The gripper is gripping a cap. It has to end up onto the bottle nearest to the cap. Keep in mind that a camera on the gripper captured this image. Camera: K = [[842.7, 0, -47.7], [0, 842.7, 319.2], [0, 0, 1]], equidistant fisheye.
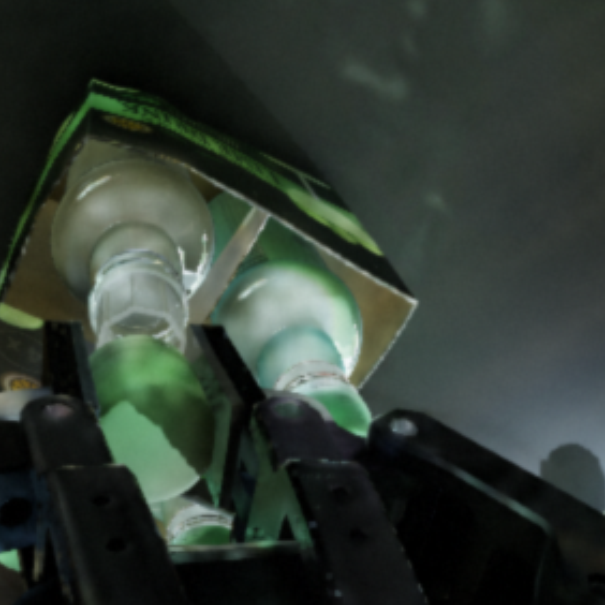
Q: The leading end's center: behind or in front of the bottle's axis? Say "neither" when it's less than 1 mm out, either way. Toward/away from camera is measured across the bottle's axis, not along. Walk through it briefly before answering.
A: Leading end at (134, 391), bottle at (140, 347)
Gap along the axis ≈ 18.1 mm
Pushed straight on, it lands at (132, 349)
Its miss has a component of 1.4 px away from the viewer
Scale that way ≈ 4.01 px/mm
Offset = 1.4 / 4.01 = 0.3 mm
Final answer: neither
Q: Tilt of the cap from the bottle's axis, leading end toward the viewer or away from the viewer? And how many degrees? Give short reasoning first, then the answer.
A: If it were straight, the cap would be seen about 30° from end-on
It's seen about 28° from end-on
Its rear end leans 30 - 28 = 2° toward the viewer, so its leading end points away from the viewer
Final answer: Away, 2°
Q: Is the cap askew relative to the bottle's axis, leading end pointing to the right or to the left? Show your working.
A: Leading end at (134, 391)
20 mm back along its center line: (149, 440)
If it were straight, that would be at (136, 446)
The difference has a component of 13.8 px to the right
At about 5.47 px/mm, that's 13.8 / 5.47 = 2.5 mm
Its rear end leans asin(2.5 / 20) = 7° that way, so its leading end points to the left
Final answer: Left
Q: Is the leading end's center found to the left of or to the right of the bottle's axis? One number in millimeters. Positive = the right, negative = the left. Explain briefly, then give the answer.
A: Leading end at (134, 391), bottle at (140, 347)
Gap along the axis ≈ 18.1 mm
Pushed straight on, it lands at (132, 349)
Its miss has a component of 8.5 px to the left
Scale that way ≈ 4.49 px/mm
Offset = 8.5 / 4.49 = 1.9 mm
Final answer: -1.9
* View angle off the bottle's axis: 28°
